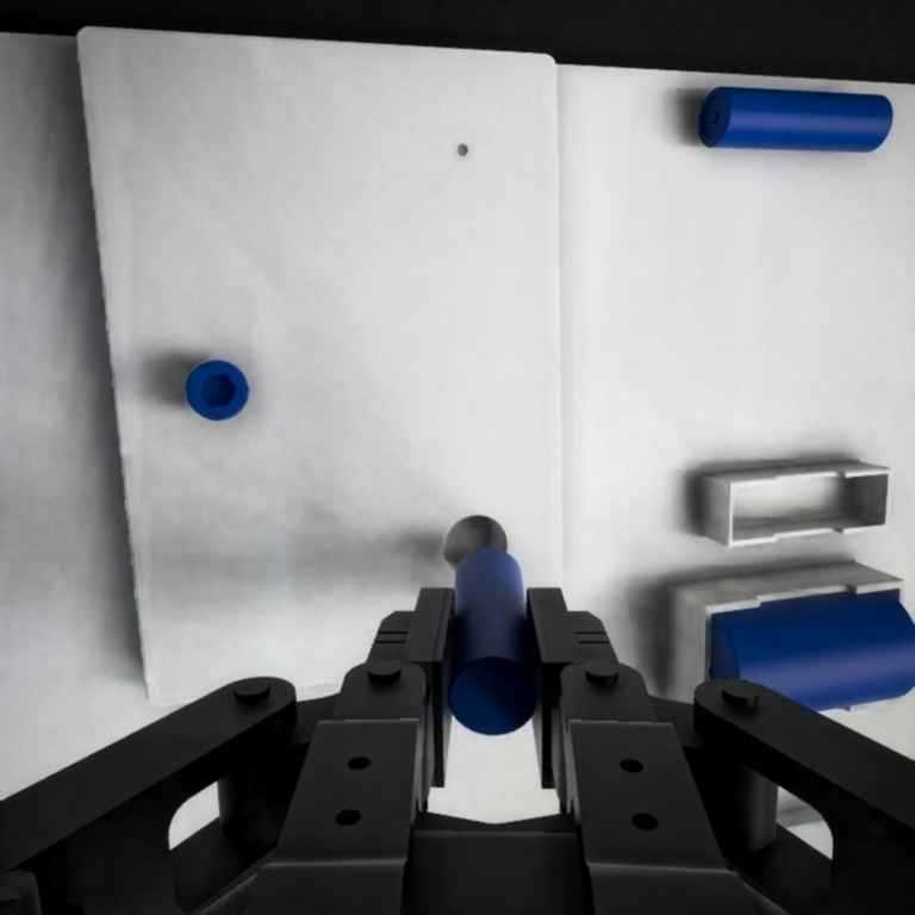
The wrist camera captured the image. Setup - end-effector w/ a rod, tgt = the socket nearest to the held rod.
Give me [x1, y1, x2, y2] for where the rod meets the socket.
[380, 450, 690, 760]
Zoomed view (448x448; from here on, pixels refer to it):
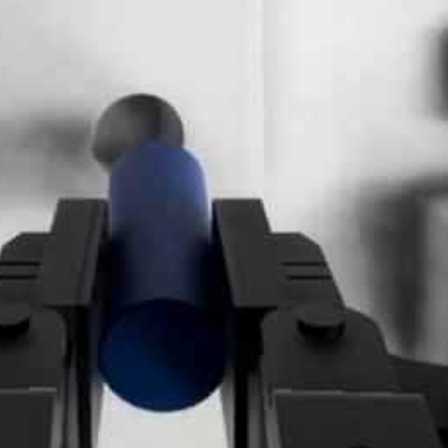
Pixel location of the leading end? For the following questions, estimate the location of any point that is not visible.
[157, 184]
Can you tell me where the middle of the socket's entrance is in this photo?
[138, 140]
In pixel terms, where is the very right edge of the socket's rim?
[183, 137]
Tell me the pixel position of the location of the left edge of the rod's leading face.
[108, 183]
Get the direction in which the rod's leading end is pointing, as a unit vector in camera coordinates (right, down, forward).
[0.03, -0.28, 0.96]
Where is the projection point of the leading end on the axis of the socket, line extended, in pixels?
[157, 159]
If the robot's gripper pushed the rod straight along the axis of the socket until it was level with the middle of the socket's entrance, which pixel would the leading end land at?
[137, 164]
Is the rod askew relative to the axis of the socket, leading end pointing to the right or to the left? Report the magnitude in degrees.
Right, 15°
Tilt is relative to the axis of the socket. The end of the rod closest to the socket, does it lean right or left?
It leans right.
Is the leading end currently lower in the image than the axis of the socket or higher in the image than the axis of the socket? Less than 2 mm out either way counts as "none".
Lower
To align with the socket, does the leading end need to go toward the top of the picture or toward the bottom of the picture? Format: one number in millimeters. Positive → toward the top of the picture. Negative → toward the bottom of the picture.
4.3
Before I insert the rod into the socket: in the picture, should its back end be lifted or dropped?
Lifted
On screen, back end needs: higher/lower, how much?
Higher, 7°
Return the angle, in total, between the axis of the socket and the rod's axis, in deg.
17°
